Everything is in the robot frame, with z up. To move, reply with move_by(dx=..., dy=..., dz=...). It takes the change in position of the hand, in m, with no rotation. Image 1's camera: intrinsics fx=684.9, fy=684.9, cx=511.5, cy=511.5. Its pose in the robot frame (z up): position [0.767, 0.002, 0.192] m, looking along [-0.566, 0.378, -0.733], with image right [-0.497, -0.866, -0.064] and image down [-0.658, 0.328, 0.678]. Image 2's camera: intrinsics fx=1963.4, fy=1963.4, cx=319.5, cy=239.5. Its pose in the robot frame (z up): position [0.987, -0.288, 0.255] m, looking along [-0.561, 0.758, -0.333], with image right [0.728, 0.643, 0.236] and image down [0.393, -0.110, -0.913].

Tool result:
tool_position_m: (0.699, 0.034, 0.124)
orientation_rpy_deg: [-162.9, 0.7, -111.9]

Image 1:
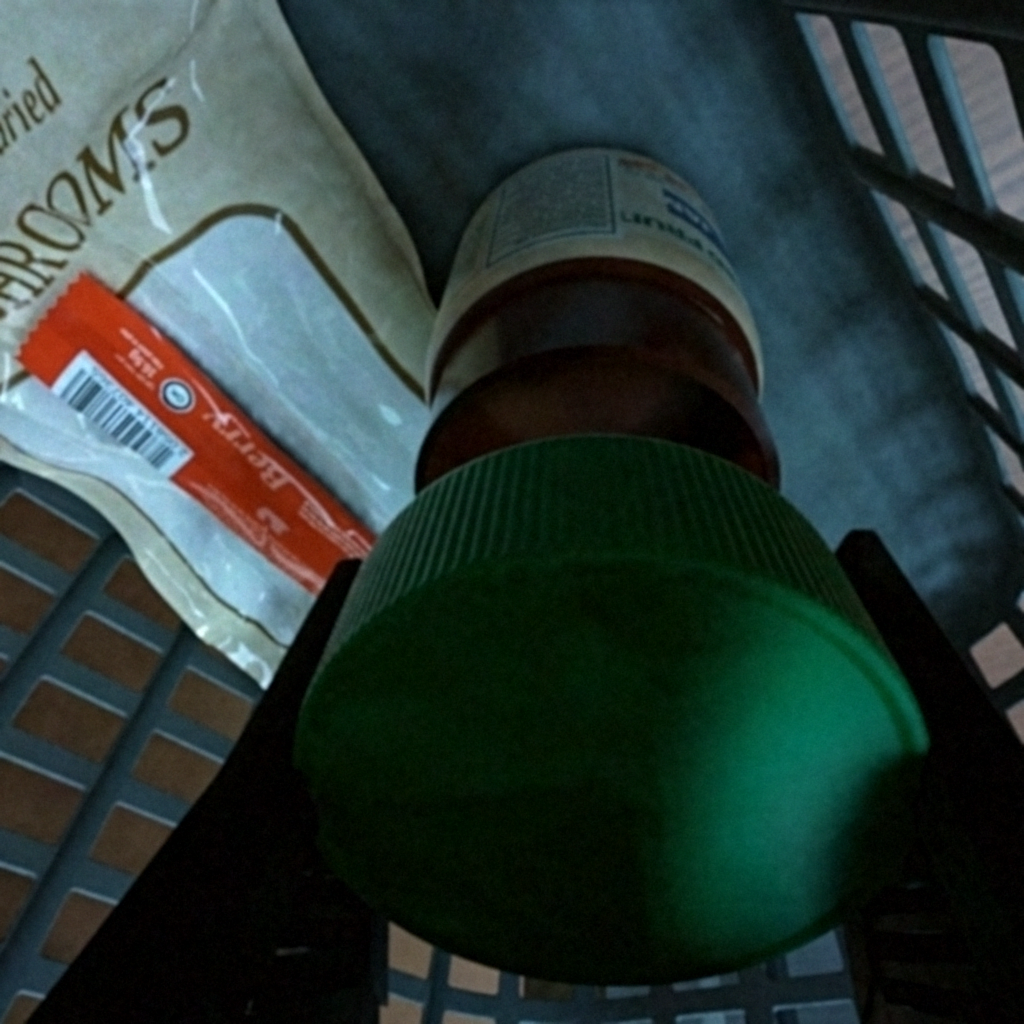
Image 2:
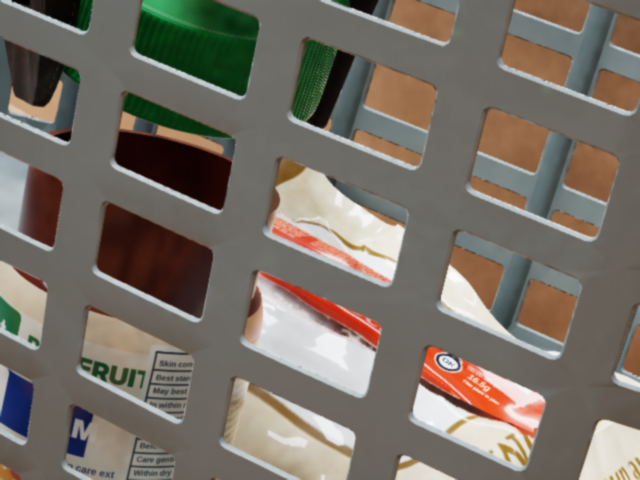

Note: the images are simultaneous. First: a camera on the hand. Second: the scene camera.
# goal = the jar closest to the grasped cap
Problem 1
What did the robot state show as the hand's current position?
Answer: (0.699, 0.034, 0.124)
